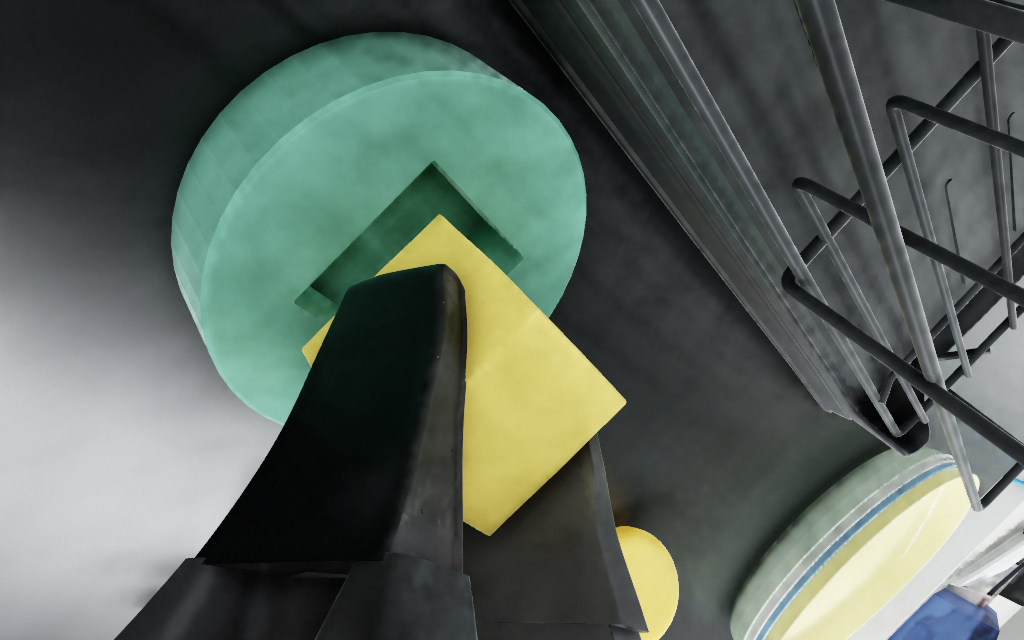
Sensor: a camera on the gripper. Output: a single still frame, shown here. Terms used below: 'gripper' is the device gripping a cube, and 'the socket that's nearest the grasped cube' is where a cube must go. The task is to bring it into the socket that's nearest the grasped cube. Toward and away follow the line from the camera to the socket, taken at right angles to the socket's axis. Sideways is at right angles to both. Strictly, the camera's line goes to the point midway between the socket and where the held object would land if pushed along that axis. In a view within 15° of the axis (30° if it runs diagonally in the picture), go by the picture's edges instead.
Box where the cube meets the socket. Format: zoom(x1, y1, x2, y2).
zoom(140, 30, 600, 490)
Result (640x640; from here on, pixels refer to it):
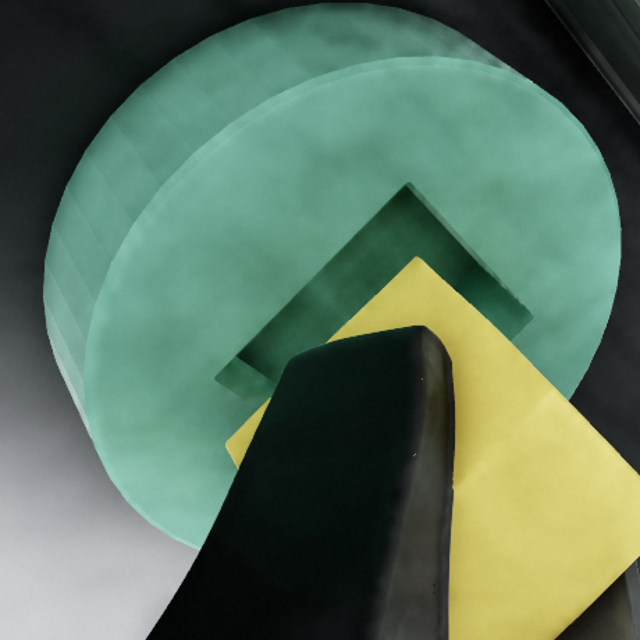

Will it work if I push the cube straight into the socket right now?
No. Tilt the cube's rear end 3° further from the camera, pivoting on its leading end. Move the cube 0.005 m to the right and 0.003 m nearer to the camera. Then push it straight in.

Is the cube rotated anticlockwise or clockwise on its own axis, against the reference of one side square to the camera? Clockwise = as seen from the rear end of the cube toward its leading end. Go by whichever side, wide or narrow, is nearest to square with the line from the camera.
Anticlockwise

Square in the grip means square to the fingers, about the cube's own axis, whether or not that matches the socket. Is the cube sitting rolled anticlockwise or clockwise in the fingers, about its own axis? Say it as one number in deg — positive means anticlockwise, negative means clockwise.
-4

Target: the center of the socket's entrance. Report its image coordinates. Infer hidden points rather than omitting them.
(388, 345)

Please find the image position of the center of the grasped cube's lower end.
(394, 410)

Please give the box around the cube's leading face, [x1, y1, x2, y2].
[221, 251, 540, 545]

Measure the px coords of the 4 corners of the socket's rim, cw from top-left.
(408, 179), (536, 316), (371, 481), (212, 379)

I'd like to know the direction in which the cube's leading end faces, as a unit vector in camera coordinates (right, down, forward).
[-0.51, -0.52, 0.68]

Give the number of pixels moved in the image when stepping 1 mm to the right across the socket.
7.1

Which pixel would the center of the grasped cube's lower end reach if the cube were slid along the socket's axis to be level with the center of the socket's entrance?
(371, 381)

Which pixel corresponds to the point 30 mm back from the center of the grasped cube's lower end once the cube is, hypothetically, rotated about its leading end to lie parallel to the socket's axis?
(506, 551)
